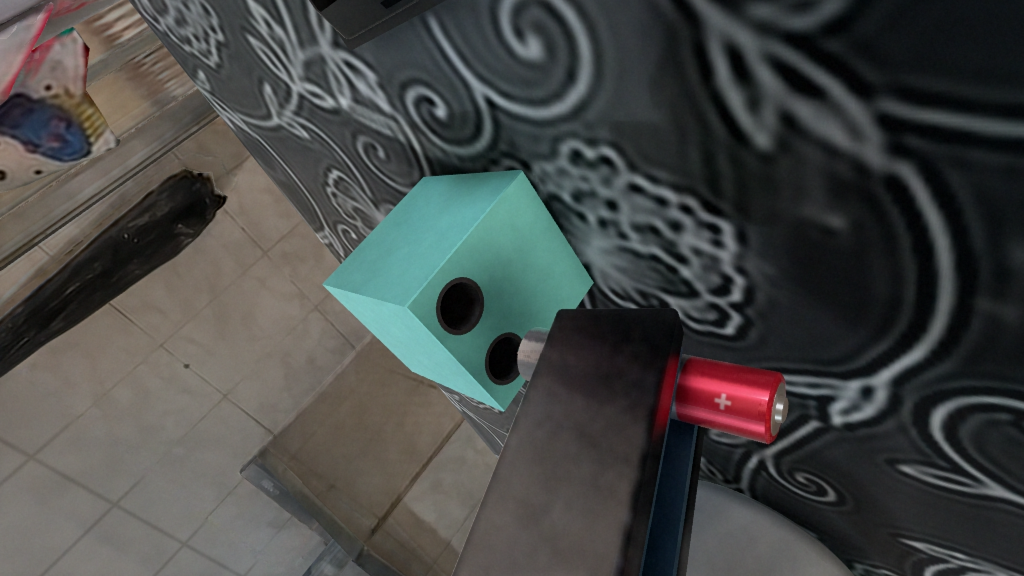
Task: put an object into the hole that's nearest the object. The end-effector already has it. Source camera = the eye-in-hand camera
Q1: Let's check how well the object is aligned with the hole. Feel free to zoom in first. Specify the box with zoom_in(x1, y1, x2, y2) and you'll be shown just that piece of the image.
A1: zoom_in(360, 110, 810, 560)
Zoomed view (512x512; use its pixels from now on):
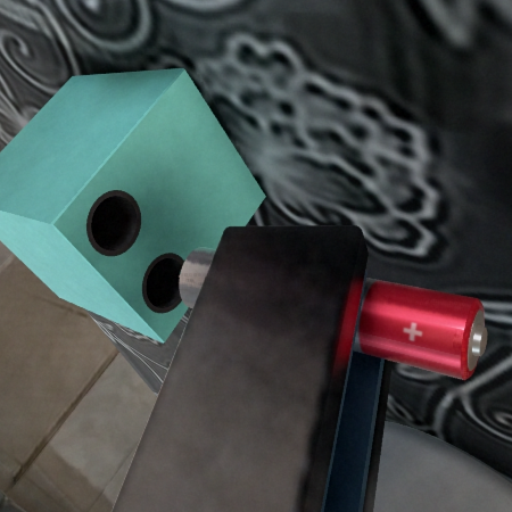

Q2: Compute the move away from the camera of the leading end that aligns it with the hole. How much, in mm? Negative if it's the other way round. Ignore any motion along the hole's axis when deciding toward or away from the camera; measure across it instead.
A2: +1.9

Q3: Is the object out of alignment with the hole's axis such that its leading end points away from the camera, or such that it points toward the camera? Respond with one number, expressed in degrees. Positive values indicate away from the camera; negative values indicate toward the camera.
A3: -11.2

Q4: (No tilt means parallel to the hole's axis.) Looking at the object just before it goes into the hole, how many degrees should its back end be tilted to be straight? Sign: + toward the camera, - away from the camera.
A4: +11.2°

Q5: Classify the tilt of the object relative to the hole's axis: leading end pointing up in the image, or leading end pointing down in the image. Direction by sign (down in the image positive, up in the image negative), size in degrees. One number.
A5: +2.8

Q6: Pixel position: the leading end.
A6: (194, 276)

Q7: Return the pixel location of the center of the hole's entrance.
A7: (114, 223)

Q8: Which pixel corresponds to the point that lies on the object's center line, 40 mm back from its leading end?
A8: (447, 333)

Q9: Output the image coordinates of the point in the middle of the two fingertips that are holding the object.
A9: (311, 292)

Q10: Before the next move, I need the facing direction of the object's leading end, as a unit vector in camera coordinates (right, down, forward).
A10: [-0.79, -0.11, 0.61]

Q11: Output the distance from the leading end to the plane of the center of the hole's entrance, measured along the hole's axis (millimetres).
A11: 28.0 mm

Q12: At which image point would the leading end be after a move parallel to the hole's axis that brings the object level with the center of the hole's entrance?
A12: (99, 248)

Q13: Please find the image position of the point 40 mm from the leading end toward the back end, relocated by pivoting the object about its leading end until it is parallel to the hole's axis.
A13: (422, 344)
